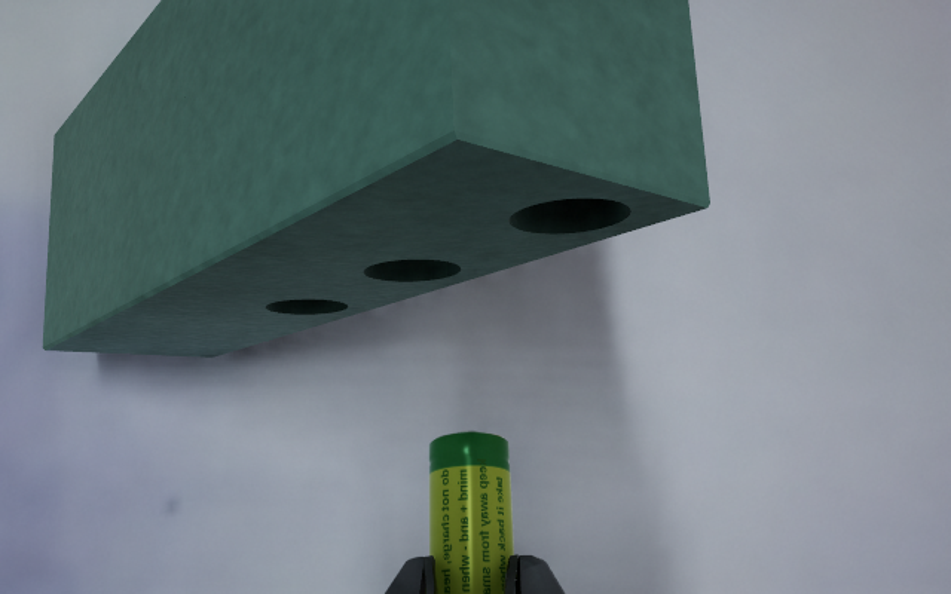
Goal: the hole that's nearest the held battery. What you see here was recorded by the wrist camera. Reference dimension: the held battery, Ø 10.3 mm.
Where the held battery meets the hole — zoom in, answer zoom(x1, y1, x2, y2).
zoom(250, 134, 710, 594)
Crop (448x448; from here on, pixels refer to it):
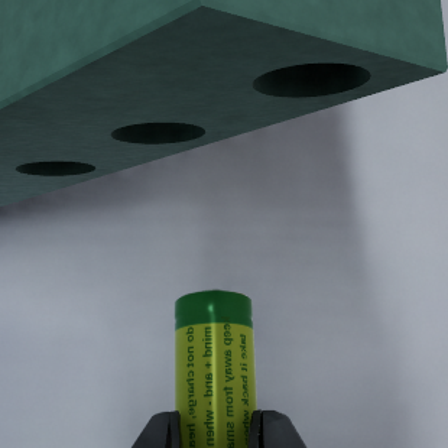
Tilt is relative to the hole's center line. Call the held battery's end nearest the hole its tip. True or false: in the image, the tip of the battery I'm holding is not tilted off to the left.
True
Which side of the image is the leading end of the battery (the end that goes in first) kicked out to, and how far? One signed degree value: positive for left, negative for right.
-1.6°
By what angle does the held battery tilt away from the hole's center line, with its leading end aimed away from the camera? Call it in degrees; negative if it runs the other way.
13.7
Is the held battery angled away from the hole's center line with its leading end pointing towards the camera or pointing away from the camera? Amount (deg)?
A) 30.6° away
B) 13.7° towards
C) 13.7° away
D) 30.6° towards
C
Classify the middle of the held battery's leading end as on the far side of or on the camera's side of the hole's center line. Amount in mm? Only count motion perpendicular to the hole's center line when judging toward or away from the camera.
0.4 mm to the camera's side
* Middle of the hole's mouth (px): (158, 133)
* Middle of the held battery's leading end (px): (212, 291)
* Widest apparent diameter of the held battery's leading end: 77 px
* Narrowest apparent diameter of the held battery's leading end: 21 px
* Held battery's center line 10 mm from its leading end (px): (214, 368)
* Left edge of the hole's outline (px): (110, 135)
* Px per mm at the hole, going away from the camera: 1.7
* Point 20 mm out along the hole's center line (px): (163, 280)
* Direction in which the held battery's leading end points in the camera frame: [-0.03, -0.91, 0.42]
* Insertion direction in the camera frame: [-0.05, -0.98, 0.19]
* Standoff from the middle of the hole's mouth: 21.8 mm
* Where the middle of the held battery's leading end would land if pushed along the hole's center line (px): (205, 131)
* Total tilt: 13.8°
